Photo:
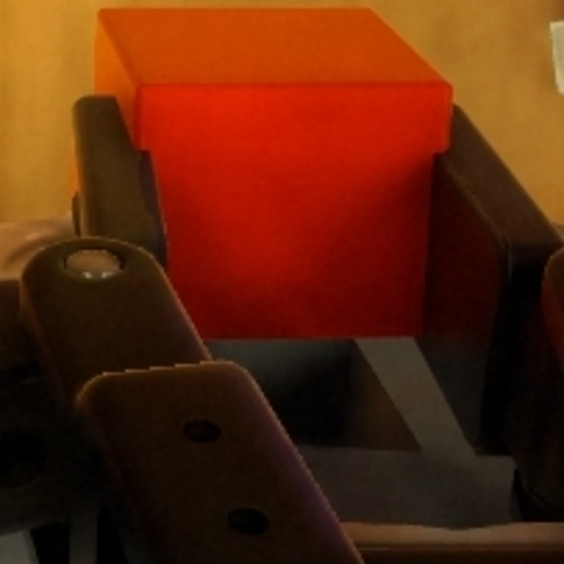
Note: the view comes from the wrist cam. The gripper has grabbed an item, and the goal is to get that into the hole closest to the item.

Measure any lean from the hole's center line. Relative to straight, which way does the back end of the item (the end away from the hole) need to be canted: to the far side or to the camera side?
Far side

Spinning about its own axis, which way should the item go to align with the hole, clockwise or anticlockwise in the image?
It should go clockwise.

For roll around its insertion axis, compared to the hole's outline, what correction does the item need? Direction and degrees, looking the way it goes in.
Clockwise 1.9°

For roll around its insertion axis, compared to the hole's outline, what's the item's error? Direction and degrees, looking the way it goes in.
Counterclockwise 1.9°

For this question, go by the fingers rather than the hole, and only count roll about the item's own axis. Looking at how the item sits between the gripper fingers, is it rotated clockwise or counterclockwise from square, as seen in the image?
Counterclockwise

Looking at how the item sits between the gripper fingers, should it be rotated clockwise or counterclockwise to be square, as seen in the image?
Clockwise

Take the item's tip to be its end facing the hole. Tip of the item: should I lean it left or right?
Left.

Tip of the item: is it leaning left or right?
Right.

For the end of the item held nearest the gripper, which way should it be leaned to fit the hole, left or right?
right

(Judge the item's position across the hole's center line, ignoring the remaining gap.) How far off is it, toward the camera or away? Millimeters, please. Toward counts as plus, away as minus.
+7.5 mm

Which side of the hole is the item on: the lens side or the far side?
the lens side
